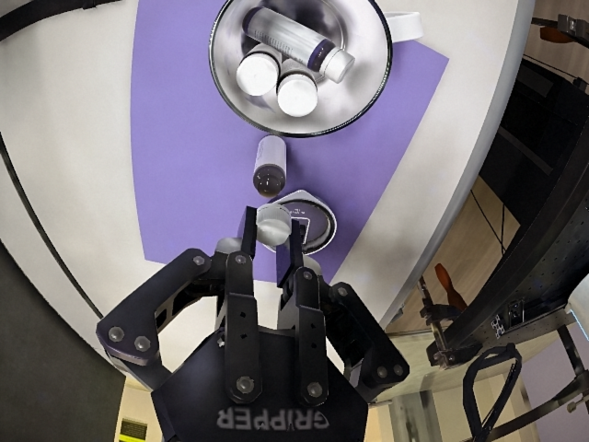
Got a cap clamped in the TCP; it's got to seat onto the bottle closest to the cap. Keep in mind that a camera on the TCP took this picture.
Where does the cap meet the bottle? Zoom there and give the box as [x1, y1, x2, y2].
[210, 140, 320, 250]
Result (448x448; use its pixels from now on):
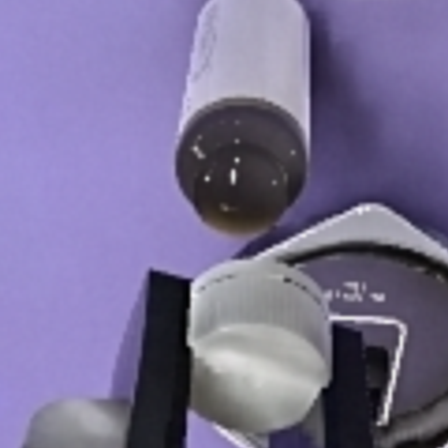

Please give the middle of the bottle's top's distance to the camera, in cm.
19.4 cm

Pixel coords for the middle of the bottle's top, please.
[239, 199]

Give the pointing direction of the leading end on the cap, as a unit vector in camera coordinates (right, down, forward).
[-0.04, -0.68, 0.73]

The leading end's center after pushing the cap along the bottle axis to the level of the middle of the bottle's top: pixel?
[260, 177]

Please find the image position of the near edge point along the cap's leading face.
[258, 256]

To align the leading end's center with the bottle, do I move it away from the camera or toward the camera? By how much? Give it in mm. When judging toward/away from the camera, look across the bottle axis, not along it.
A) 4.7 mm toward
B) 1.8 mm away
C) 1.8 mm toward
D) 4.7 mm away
D

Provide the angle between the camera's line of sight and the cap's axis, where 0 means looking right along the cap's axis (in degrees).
42

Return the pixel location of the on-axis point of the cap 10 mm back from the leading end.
[252, 364]

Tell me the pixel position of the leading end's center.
[254, 315]

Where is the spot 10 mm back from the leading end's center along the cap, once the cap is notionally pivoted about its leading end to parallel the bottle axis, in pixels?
[252, 363]

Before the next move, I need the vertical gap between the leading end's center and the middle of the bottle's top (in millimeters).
35.1

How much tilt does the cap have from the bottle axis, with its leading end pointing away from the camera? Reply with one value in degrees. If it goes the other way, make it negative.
-1

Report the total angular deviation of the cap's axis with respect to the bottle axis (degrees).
1
